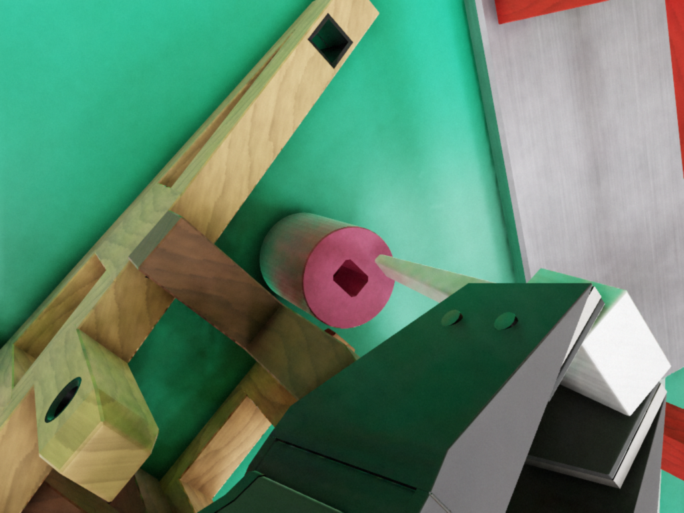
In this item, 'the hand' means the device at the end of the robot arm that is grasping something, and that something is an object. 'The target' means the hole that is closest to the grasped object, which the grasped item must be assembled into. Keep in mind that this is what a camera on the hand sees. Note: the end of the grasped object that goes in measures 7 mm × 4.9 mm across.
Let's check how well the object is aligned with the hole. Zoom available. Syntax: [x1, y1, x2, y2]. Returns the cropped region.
[310, 180, 480, 350]
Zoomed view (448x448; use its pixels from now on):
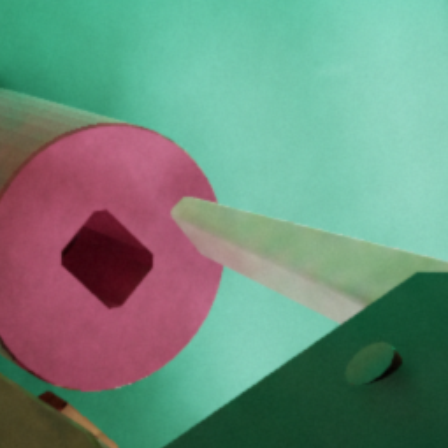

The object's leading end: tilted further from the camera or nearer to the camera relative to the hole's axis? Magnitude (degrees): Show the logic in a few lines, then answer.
If it were straight, the object would be seen about 31° from end-on
It's seen about 31° from end-on
Its tail end leans 31 - 31 = 0°
Answer: 0°

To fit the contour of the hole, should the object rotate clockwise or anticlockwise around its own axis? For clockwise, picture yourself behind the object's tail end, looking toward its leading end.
anticlockwise

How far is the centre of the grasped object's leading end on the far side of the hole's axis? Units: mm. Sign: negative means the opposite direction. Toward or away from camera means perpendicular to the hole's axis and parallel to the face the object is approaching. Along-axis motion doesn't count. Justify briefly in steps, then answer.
Leading end at (193, 224), hole at (107, 259)
Gap along the axis ≈ 5.7 mm
Pushed straight in, it lands at (168, 215)
Its miss has a component of 39.7 px further from the camera
Scale that way ≈ 8.05 px/mm
Offset = 39.7 / 8.05 = 4.9 mm
Answer: +4.9

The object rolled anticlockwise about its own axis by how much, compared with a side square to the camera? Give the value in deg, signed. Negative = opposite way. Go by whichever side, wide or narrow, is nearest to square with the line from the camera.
-28
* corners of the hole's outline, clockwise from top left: (100, 203), (158, 259), (114, 314), (55, 259)
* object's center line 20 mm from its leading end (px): (292, 261)
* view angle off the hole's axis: 29°
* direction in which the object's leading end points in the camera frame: [-0.43, -0.16, 0.89]
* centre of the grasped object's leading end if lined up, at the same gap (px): (131, 269)
